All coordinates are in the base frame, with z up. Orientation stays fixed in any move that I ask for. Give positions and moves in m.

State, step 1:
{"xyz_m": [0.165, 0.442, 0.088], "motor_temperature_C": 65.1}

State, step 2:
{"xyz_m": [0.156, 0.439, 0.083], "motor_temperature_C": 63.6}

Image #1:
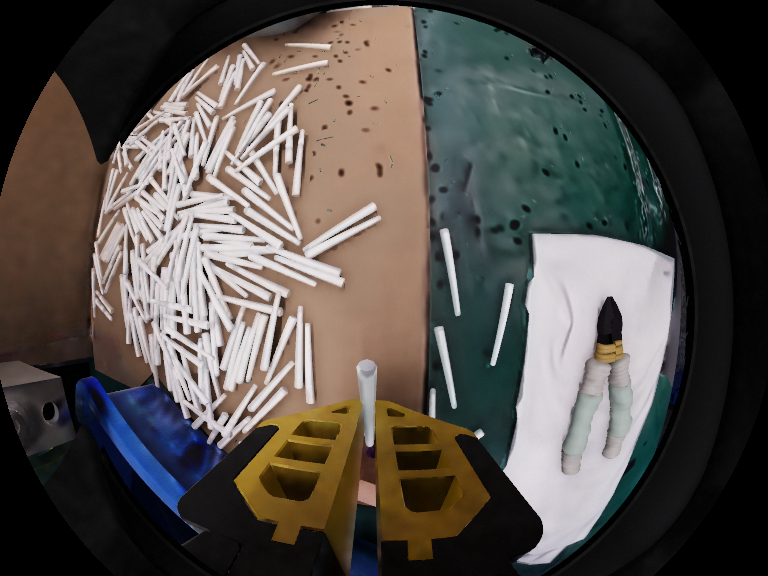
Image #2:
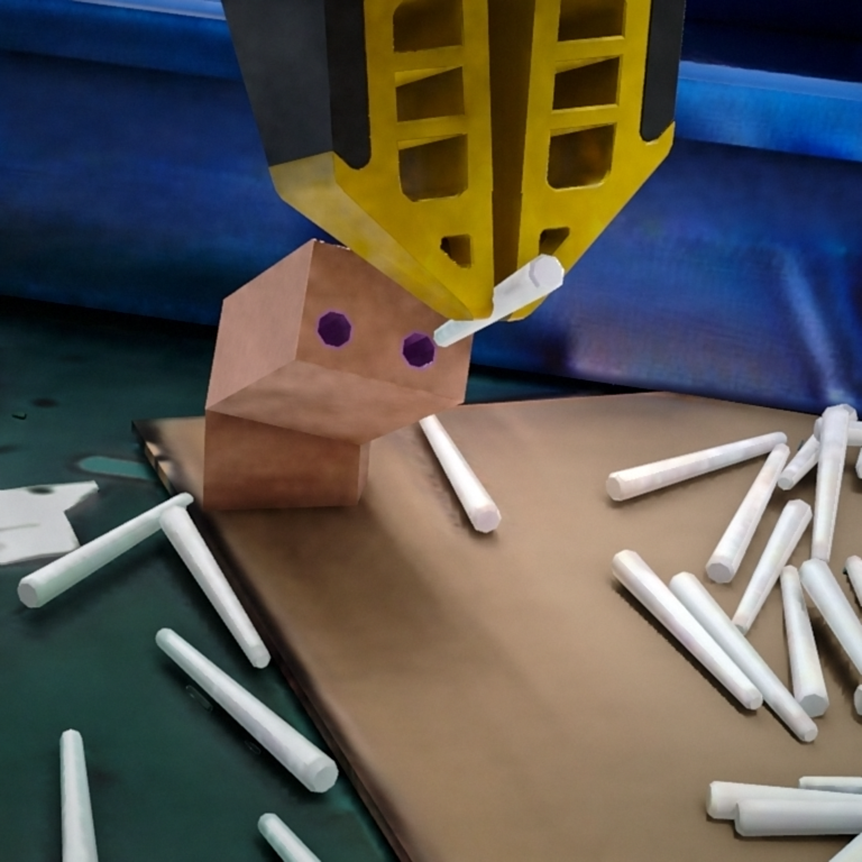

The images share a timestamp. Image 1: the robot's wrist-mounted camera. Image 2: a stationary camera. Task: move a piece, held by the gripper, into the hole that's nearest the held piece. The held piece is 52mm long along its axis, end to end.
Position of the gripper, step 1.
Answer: [0.165, 0.442, 0.088]
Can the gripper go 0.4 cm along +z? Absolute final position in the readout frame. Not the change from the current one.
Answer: [0.156, 0.439, 0.087]
